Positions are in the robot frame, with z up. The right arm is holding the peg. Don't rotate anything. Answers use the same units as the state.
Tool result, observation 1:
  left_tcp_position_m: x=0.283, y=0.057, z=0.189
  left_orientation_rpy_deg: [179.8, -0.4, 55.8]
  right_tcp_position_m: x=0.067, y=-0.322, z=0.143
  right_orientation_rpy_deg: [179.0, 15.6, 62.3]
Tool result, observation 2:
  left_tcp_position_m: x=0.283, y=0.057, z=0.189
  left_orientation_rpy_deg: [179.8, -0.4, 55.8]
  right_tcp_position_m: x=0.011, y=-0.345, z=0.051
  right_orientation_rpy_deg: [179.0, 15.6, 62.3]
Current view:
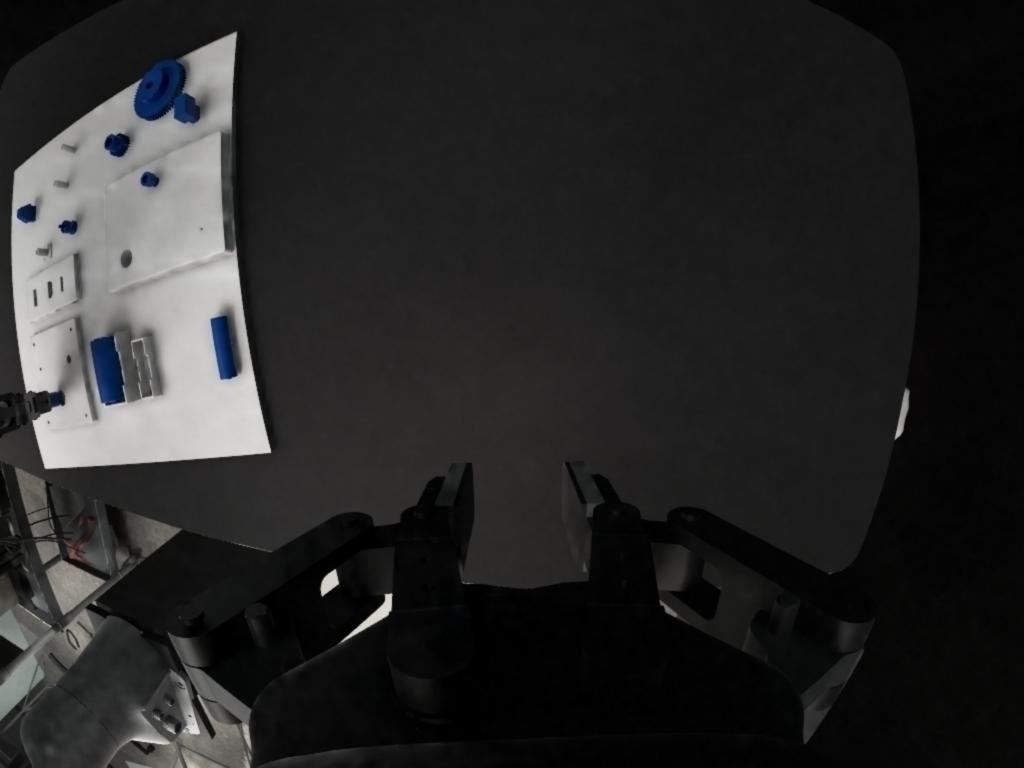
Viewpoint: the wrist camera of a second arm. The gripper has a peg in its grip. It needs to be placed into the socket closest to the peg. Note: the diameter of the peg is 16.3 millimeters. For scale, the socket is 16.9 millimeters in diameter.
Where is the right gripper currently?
x=0.011, y=-0.345, z=0.051
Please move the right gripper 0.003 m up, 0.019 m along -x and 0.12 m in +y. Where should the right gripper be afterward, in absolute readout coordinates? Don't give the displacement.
x=-0.008, y=-0.225, z=0.054
